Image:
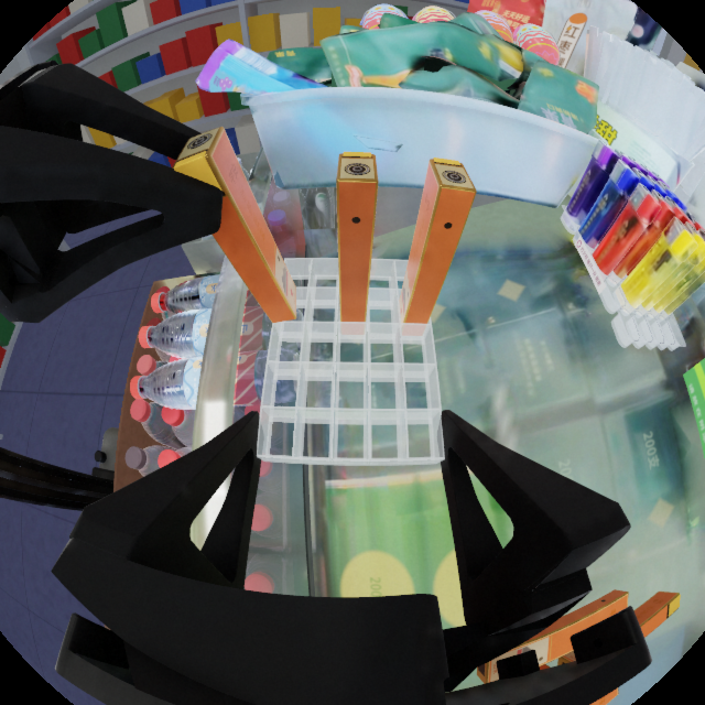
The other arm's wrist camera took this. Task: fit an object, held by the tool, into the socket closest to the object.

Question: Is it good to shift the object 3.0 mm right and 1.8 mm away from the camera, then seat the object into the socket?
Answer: Not yet. Tilt the object's back end 8° right, pivoting on its lower end. Turn it 7° clockwise, as seen from its back end. Then make that move, and slide it straight in.
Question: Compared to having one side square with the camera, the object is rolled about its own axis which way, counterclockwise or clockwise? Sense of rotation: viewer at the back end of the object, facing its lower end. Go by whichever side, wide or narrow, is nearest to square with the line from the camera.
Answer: clockwise
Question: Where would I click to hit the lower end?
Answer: (284, 304)
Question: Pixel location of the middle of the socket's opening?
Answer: (291, 303)
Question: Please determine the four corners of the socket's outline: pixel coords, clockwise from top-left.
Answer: (280, 288), (307, 288), (303, 320), (274, 320)
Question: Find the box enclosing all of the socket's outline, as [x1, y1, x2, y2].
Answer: [274, 288, 307, 320]
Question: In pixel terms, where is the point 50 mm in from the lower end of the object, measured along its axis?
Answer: (239, 224)
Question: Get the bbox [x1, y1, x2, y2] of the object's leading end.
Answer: [272, 286, 297, 324]
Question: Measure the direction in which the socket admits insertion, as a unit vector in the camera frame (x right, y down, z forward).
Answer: [-0.01, 0.46, 0.89]
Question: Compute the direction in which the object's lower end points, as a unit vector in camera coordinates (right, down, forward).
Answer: [0.11, 0.39, 0.91]
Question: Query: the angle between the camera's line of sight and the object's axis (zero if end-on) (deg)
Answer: 37°
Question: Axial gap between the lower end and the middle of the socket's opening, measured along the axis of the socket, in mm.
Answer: 3.0 mm
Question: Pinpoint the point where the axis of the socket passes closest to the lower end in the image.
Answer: (290, 299)
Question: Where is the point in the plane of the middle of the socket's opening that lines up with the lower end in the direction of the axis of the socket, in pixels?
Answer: (285, 308)
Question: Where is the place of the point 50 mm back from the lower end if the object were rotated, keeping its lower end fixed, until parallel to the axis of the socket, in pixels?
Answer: (260, 214)
